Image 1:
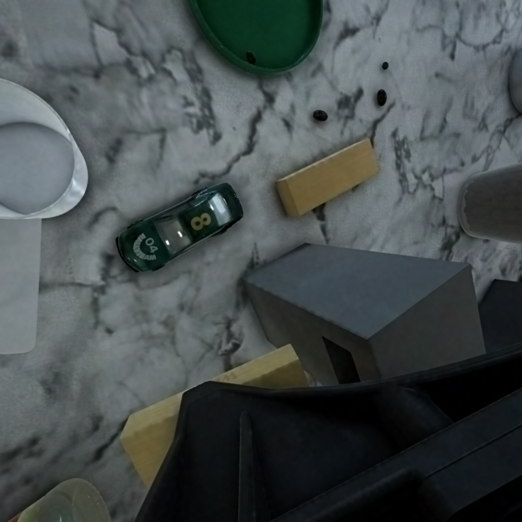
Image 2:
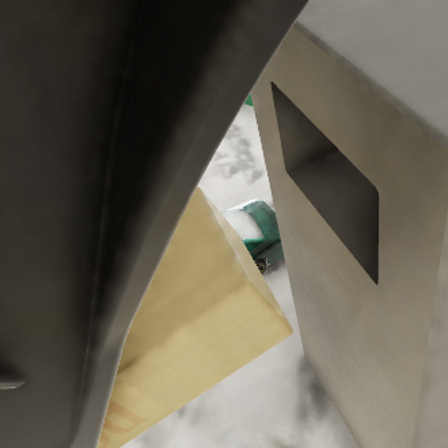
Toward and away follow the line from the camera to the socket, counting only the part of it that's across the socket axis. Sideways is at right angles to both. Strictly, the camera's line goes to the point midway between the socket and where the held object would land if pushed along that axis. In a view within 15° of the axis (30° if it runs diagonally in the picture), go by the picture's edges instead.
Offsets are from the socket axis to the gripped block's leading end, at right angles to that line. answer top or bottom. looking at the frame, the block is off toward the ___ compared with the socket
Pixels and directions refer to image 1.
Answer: top
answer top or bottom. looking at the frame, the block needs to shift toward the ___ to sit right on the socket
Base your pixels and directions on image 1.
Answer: bottom
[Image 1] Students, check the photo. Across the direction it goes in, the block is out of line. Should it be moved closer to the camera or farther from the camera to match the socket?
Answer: Closer
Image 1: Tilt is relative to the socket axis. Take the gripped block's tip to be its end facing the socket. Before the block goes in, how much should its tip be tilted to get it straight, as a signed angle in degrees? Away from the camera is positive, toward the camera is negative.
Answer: +12.3°
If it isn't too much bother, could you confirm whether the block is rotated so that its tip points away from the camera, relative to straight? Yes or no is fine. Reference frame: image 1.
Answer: No
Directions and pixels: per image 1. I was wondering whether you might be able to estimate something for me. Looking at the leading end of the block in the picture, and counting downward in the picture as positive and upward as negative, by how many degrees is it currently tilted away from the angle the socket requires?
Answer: +10.8°
